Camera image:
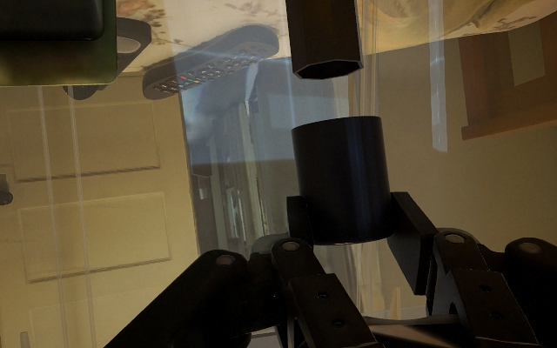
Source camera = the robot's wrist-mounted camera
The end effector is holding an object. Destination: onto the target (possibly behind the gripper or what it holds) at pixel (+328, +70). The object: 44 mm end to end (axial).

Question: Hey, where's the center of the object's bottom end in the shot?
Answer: (335, 124)

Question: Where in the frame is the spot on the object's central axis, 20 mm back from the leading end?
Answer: (341, 176)

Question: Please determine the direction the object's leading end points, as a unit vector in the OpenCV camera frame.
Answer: [-0.12, -0.99, 0.03]

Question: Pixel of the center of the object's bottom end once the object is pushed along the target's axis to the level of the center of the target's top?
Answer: (328, 65)

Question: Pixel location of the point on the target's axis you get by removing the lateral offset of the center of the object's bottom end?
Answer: (334, 127)

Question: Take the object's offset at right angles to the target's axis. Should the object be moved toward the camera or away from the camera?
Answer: away from the camera

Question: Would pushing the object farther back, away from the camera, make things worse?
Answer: No

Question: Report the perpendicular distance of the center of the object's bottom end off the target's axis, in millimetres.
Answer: 6.8
